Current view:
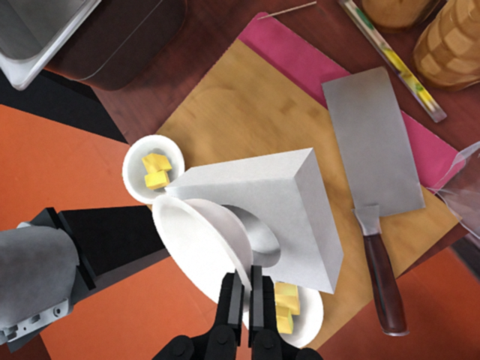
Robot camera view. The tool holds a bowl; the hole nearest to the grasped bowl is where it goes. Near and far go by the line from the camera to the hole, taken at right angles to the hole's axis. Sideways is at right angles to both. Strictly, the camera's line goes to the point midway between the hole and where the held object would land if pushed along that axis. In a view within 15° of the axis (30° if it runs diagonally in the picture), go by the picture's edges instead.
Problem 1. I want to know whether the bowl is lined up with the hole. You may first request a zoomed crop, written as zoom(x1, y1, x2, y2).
zoom(100, 90, 330, 320)
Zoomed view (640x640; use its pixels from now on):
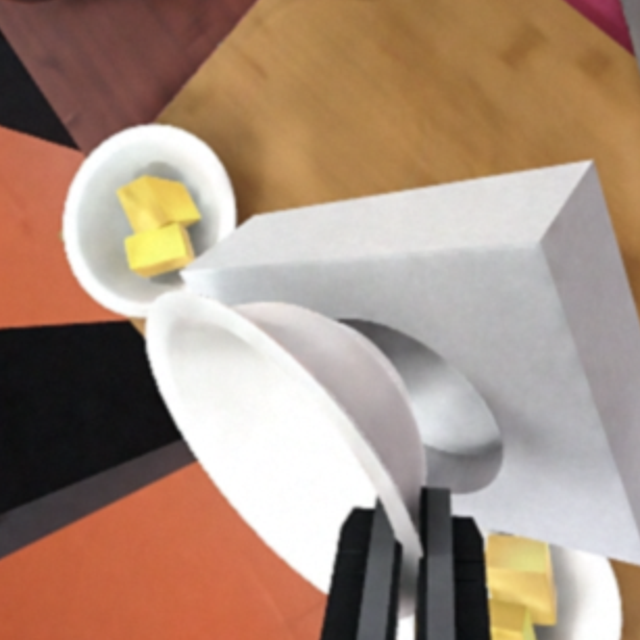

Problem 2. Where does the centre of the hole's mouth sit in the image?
(394, 411)

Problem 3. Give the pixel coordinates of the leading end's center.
(356, 381)

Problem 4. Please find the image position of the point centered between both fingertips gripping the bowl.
(411, 537)

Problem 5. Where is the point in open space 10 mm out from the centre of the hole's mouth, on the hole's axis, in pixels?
(378, 434)

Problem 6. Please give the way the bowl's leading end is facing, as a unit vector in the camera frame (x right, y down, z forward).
[0.63, -0.46, 0.62]

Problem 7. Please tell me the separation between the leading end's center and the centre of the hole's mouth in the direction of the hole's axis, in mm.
12.3 mm

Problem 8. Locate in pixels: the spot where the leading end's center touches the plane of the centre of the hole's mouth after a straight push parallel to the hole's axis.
(379, 353)

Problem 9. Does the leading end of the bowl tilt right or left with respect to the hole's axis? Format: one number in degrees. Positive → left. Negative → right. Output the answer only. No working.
-8.3

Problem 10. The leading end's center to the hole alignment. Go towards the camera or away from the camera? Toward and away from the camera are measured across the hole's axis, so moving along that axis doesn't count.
away
